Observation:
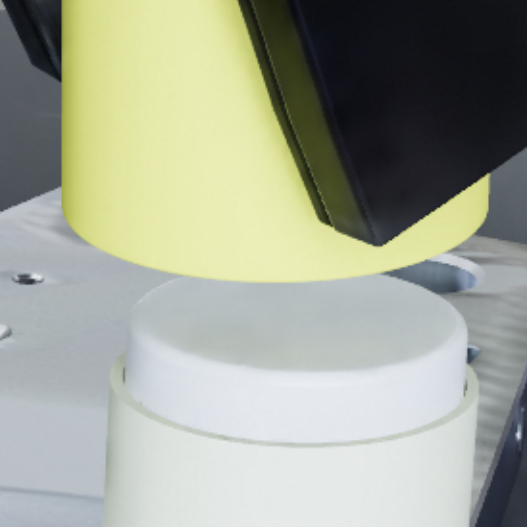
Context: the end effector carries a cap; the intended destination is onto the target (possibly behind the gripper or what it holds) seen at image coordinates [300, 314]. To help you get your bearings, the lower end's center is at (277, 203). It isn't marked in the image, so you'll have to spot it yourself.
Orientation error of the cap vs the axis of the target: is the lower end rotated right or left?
Right
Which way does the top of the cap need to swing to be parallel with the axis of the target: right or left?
Right
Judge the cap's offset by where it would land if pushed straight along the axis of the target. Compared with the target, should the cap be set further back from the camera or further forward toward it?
Further back
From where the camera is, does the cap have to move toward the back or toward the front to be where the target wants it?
back
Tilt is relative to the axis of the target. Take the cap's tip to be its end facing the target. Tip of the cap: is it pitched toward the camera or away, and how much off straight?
Away, 3°
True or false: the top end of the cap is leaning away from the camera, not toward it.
False
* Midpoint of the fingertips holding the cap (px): (315, 90)
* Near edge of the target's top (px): (297, 375)
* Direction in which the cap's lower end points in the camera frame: [-0.07, 0.96, 0.28]
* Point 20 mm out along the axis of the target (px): (316, 53)
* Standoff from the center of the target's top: 9 mm
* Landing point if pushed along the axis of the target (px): (270, 323)
